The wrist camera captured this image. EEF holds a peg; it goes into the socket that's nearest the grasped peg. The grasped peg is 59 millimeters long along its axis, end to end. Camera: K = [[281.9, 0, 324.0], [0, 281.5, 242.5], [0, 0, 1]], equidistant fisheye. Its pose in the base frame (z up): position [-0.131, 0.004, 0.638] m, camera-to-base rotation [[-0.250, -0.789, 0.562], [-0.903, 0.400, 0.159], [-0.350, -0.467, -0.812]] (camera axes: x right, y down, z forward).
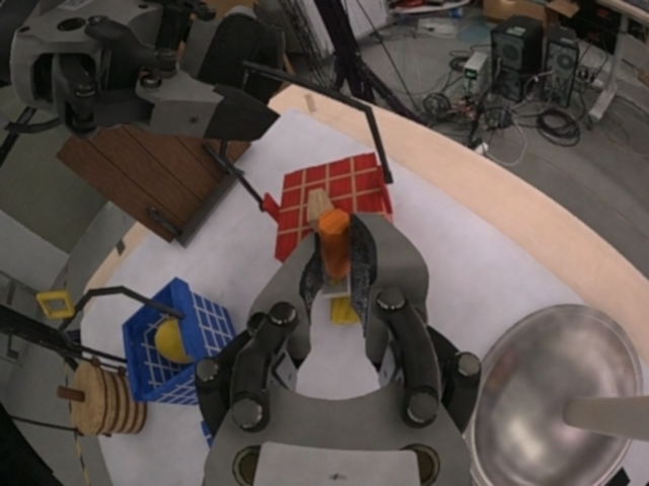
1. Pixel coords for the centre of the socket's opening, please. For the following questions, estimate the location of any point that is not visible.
[334, 279]
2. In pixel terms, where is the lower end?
[338, 278]
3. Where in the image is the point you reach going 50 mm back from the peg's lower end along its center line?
[334, 232]
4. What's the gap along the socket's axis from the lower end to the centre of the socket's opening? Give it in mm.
1.2 mm
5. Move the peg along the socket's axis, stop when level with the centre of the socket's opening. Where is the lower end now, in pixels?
[339, 278]
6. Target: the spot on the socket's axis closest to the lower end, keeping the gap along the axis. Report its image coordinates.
[334, 278]
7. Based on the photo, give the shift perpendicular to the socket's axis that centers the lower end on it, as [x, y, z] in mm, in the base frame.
[0.8, 2.9, 0.0]
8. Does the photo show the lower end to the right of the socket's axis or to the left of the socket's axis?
right
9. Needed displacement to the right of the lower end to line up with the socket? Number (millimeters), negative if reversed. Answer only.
-3.0
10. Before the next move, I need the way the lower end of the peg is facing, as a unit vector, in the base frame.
[0.06, 0.27, -0.96]
